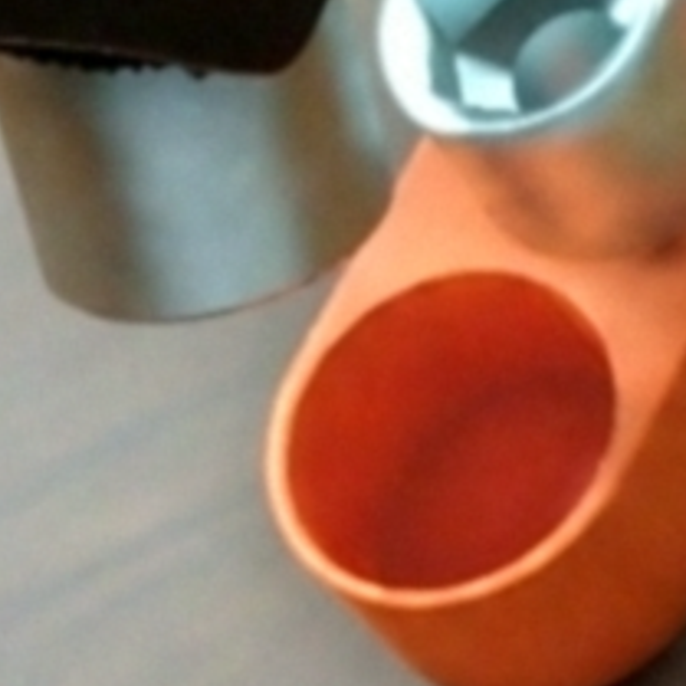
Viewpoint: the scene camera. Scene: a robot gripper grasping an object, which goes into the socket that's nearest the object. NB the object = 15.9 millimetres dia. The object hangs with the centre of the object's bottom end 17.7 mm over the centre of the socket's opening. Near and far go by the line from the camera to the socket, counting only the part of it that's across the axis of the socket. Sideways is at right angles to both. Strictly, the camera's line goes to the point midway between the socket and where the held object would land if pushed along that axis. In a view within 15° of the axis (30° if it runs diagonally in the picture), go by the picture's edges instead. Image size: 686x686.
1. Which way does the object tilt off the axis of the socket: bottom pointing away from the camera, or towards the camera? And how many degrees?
23° towards
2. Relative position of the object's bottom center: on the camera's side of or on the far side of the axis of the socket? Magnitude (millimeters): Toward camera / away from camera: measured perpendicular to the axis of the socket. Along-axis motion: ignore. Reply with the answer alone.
2.9 mm to the far side
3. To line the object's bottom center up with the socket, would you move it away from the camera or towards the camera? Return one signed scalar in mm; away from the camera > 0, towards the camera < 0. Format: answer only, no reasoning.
-2.9
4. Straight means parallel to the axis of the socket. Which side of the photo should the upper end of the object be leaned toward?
The left.
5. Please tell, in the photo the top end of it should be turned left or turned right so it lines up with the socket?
left
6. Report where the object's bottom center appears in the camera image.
(221, 237)
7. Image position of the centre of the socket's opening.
(449, 429)
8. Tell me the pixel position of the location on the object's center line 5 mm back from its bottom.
(192, 137)
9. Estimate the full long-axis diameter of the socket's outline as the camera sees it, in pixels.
355
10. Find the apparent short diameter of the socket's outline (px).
287
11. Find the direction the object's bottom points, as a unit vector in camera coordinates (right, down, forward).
[0.20, 0.86, 0.47]
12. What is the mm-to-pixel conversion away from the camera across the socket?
17.9
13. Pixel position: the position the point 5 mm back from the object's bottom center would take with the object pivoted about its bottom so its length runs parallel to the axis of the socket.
(173, 183)
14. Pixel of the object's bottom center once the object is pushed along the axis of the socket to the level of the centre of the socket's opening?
(383, 418)
